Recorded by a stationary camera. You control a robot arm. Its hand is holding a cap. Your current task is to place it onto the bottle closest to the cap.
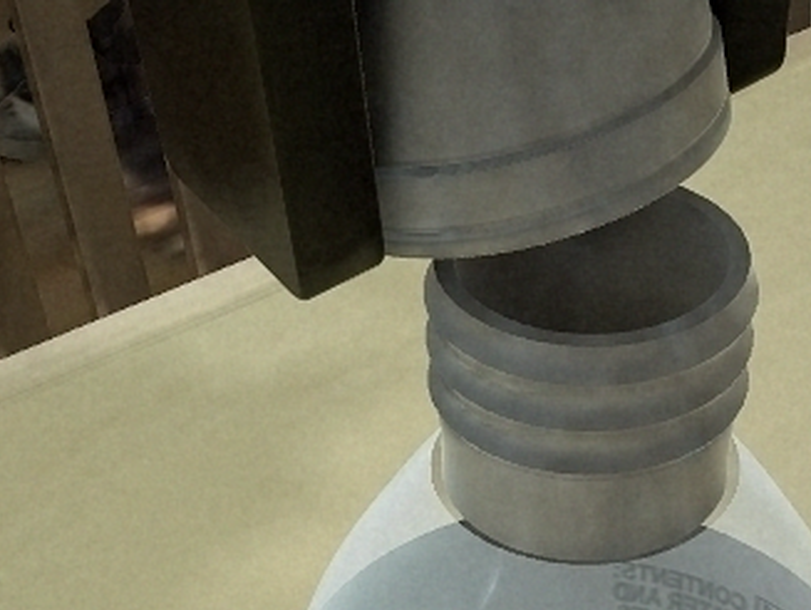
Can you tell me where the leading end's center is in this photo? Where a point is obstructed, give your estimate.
(516, 155)
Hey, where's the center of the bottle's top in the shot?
(590, 253)
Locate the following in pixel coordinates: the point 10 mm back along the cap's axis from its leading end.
(489, 25)
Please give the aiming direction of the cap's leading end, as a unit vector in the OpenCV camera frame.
[0.22, 0.74, 0.63]
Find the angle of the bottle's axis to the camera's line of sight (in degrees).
58
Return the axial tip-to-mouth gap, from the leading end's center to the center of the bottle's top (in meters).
0.008
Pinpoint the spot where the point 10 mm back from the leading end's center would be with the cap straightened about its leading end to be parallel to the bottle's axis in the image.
(516, 28)
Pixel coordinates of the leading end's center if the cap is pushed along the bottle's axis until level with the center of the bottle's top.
(517, 243)
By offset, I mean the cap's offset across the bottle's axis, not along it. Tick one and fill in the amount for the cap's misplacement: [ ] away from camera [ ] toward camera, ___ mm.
Away from camera, 1 mm
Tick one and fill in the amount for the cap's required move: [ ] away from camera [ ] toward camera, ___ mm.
Toward camera, 1 mm
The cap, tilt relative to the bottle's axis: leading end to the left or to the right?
Right
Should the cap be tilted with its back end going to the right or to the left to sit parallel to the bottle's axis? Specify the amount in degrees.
12° right
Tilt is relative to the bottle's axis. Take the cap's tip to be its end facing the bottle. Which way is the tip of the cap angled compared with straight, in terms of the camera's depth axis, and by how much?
Toward the camera, 6°
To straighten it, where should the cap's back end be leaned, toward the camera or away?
It should be leaned toward the camera.
